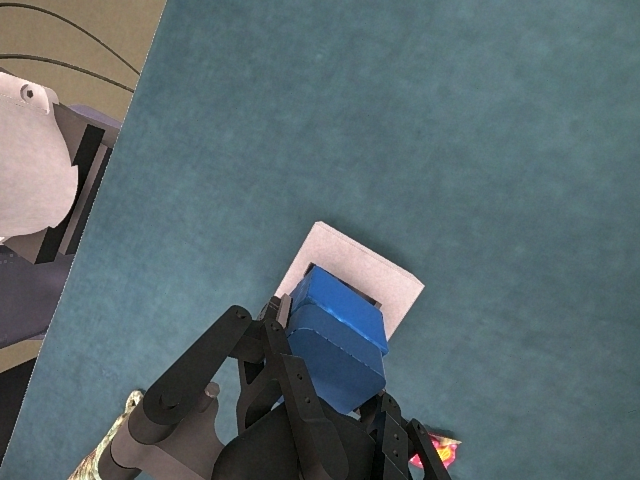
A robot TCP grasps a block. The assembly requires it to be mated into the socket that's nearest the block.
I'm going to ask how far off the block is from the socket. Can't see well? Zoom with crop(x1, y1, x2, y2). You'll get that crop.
crop(180, 200, 430, 450)
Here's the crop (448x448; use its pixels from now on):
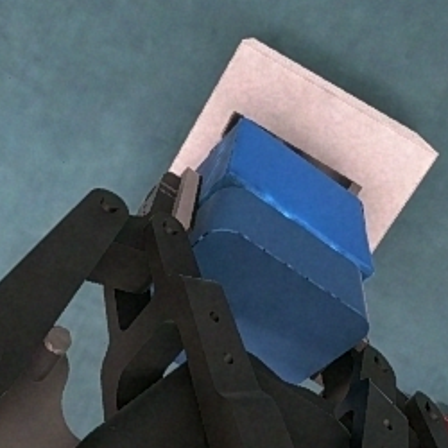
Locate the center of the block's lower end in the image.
(257, 205)
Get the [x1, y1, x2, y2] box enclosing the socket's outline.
[166, 110, 362, 303]
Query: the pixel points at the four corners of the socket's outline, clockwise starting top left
(234, 110), (362, 186), (287, 303), (166, 227)
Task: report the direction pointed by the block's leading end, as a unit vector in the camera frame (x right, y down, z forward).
[0.10, -0.38, 0.92]
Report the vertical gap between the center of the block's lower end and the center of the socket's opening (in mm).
15.7
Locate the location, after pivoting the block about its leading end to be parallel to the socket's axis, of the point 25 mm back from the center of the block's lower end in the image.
(249, 231)
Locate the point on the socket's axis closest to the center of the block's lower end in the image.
(257, 222)
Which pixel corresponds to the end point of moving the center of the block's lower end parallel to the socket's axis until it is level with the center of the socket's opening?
(261, 191)
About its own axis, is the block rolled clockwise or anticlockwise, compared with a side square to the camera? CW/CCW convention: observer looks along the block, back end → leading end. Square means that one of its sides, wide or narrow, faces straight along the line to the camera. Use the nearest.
clockwise
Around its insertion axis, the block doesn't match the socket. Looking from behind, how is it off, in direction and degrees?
Clockwise by 9°
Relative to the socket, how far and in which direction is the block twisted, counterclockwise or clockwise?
It's twisted 9° clockwise.
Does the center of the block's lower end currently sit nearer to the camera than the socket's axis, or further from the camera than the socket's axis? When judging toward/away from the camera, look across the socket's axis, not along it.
nearer
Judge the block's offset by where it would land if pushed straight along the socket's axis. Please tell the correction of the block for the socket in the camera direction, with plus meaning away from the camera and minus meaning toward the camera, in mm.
+7.9 mm
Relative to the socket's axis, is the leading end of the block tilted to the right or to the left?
left
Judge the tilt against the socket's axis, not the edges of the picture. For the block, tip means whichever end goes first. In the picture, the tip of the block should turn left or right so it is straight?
right
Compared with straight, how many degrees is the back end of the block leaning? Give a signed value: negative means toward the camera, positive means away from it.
+16°
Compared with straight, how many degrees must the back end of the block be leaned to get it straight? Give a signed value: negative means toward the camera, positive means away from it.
-16°
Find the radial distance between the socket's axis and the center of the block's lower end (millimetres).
8.1
